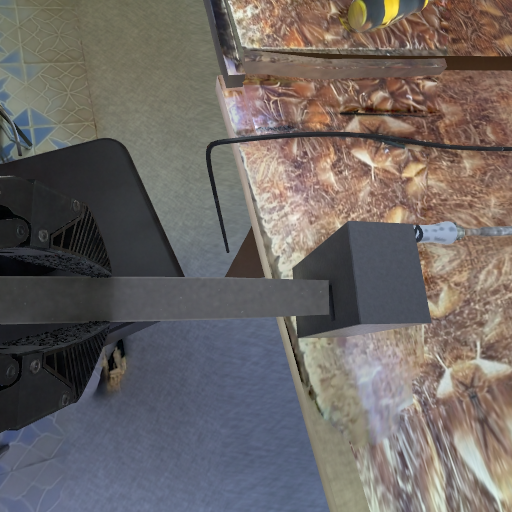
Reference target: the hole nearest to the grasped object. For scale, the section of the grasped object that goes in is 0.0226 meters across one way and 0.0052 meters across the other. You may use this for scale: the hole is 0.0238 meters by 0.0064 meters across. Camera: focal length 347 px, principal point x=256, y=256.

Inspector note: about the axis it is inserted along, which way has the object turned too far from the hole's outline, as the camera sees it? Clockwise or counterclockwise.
clockwise
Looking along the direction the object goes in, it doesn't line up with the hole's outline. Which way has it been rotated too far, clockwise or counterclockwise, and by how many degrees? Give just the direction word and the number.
clockwise 12
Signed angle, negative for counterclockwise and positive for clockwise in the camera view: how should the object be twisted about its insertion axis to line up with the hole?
-12°
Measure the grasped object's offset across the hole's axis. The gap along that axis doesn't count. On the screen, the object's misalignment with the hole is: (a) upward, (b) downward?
(a) upward
